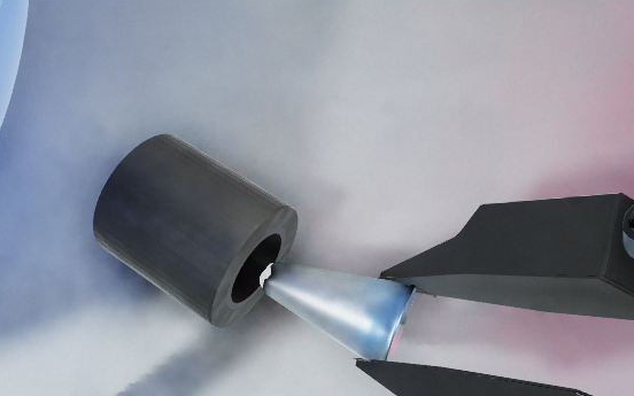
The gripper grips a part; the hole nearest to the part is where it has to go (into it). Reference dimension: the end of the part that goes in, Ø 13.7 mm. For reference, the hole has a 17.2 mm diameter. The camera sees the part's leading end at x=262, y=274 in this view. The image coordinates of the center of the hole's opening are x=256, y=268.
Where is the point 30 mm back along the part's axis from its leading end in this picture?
x=397, y=327
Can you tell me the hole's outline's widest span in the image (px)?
82 px
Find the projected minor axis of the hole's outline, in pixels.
26 px
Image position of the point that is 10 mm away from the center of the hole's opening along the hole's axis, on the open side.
x=295, y=293
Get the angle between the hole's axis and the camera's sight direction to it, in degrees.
71°
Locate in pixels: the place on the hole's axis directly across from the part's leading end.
x=263, y=272
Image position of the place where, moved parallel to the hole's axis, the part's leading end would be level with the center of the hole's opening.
x=256, y=269
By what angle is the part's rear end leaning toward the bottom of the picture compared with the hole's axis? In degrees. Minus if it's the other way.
-11
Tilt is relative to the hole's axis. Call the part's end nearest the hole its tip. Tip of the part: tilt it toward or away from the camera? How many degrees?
Away, 2°
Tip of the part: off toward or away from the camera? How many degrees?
Toward, 2°
